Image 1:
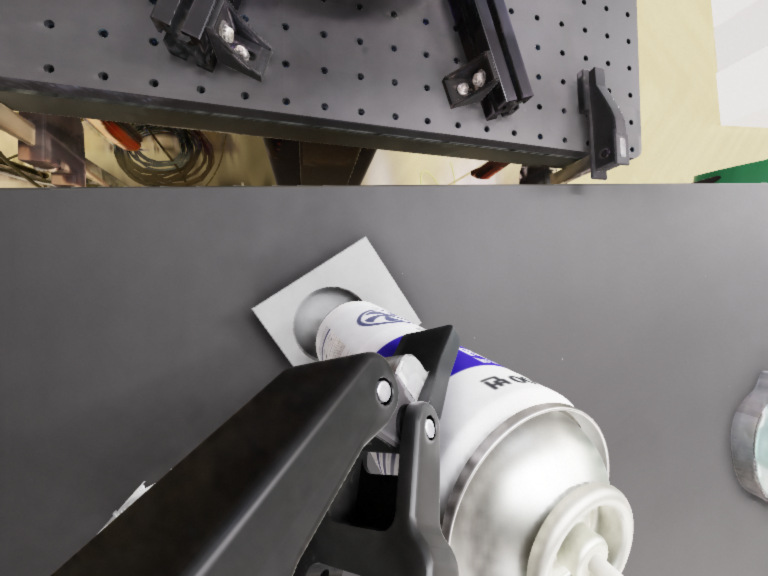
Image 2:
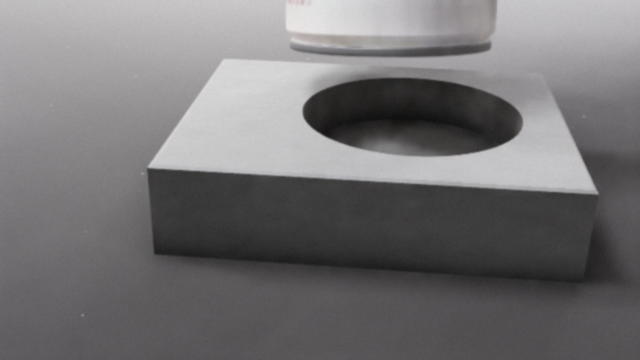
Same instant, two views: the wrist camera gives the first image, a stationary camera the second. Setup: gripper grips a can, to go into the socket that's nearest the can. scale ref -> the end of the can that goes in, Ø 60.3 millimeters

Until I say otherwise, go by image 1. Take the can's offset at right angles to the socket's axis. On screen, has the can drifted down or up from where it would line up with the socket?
Down
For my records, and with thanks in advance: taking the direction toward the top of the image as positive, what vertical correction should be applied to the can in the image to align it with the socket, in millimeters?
+9 mm
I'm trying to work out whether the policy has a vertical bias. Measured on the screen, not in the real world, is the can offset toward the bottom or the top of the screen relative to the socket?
Bottom
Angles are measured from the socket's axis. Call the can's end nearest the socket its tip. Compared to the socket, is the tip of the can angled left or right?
Left.
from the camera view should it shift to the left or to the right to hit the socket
to the left
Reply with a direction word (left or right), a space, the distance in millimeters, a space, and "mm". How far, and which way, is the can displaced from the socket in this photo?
right 15 mm
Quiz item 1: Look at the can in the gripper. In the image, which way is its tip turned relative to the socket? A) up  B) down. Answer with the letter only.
A
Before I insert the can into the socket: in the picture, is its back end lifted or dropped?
Dropped
